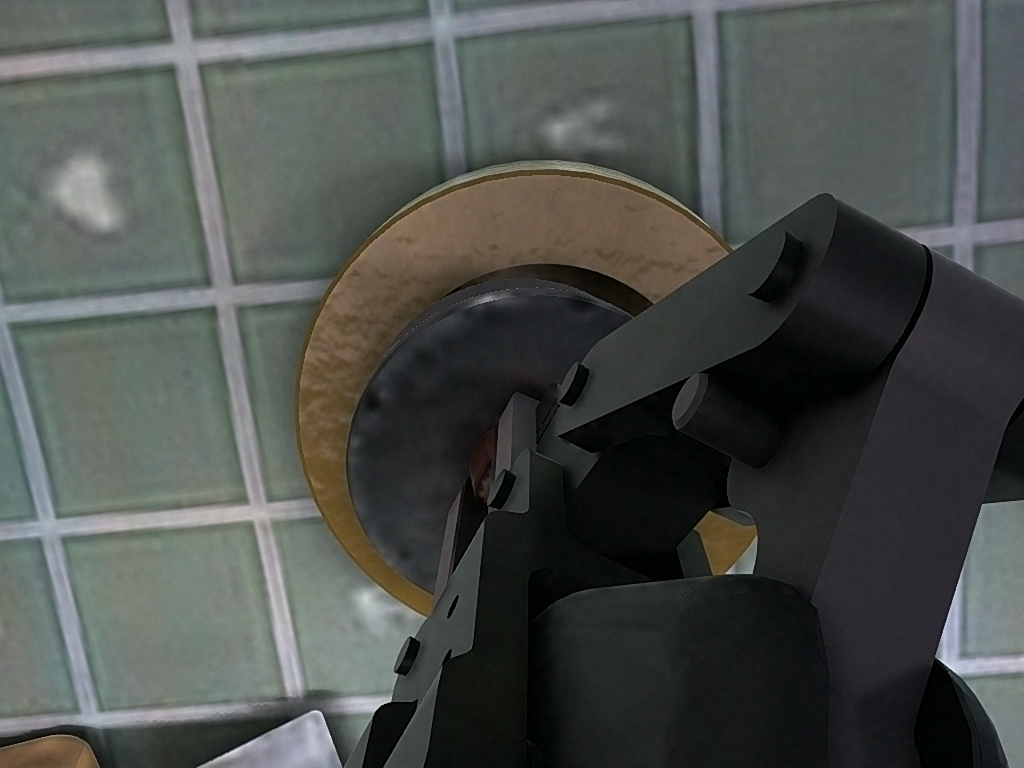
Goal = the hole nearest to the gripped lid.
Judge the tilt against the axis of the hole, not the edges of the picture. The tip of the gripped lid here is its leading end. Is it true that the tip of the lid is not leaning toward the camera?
No
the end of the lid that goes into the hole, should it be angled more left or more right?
right
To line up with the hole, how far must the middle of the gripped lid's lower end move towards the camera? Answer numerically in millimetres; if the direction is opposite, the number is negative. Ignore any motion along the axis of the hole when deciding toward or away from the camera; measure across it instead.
-3
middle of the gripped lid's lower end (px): (514, 421)
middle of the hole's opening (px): (543, 424)
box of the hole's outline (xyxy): [382, 264, 706, 571]
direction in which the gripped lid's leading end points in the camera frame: [-0.13, -0.40, 0.91]
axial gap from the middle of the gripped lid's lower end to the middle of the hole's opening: 7 mm
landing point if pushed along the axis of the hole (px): (515, 410)
